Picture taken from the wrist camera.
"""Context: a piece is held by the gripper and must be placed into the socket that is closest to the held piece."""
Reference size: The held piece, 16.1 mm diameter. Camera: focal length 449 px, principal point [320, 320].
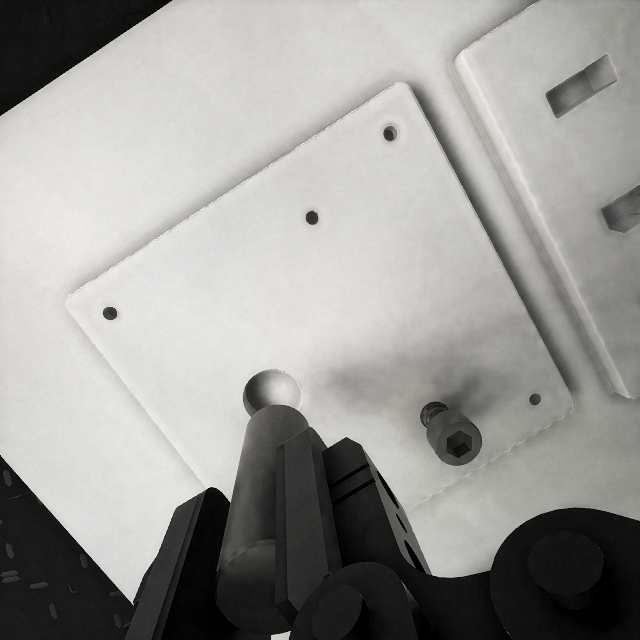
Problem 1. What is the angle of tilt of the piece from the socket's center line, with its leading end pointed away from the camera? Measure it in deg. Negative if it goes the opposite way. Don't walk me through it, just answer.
-0.9
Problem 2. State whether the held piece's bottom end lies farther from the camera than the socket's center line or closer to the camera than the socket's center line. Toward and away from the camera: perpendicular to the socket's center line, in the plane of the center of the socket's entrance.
farther
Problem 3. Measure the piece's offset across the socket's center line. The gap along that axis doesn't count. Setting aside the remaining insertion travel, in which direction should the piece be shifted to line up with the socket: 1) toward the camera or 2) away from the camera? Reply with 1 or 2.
1
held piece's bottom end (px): [278, 433]
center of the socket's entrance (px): [272, 397]
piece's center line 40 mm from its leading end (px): [272, 546]
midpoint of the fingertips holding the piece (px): [275, 527]
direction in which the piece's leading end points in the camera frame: [-0.07, -0.21, 0.98]
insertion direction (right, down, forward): [-0.08, -0.19, 0.98]
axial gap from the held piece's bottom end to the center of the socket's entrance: 20 mm
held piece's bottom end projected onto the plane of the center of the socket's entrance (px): [278, 403]
